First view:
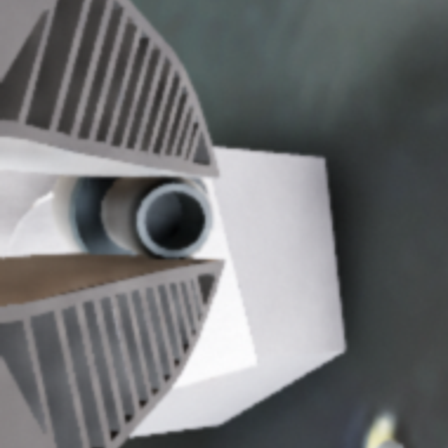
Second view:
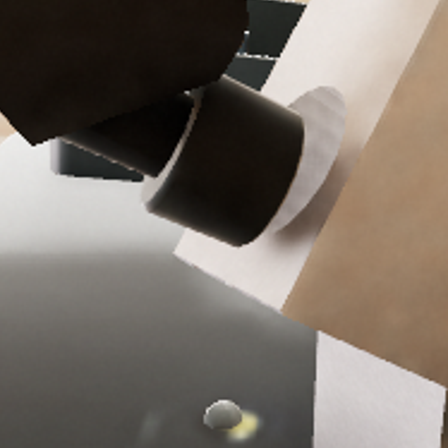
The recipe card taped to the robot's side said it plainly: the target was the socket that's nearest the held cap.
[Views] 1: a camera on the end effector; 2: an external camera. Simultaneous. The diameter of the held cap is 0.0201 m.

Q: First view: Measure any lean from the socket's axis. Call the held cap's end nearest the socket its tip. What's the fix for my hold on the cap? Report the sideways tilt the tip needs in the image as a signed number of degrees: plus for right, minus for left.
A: 6°

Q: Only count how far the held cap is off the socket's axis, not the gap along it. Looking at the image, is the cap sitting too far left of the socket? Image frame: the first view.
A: No

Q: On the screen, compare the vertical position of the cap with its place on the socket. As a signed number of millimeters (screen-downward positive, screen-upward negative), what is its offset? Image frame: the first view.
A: -9 mm

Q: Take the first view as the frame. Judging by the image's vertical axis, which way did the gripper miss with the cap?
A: Up

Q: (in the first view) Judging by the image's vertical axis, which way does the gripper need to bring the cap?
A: Down

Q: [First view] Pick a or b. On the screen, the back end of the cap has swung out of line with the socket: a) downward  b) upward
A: a

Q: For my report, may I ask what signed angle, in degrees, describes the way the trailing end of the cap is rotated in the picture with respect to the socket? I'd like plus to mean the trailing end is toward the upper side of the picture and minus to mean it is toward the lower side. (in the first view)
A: -8°

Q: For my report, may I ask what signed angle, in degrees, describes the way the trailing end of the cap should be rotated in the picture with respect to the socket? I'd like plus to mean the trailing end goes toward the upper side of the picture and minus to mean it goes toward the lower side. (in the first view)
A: +8°
